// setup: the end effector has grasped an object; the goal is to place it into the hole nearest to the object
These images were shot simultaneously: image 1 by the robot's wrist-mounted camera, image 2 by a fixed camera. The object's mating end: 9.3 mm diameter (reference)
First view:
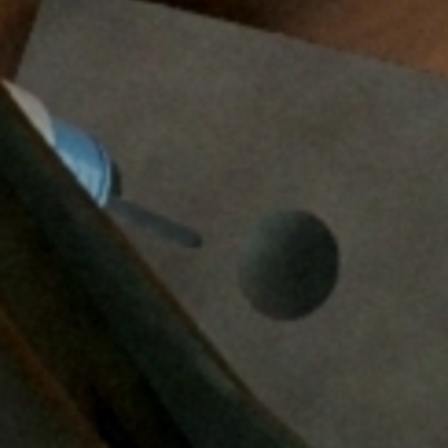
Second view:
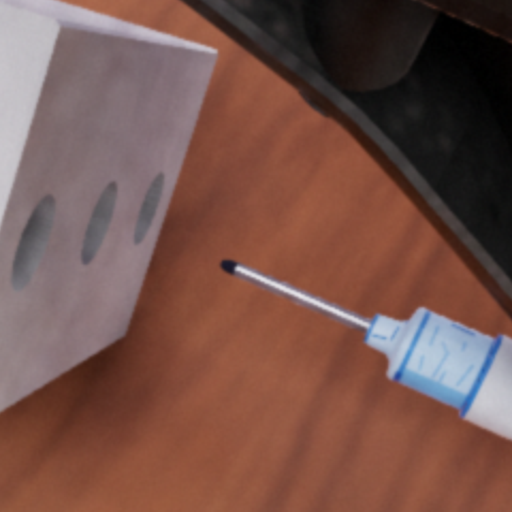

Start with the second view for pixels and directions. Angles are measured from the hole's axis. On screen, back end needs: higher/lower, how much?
Higher, 4°
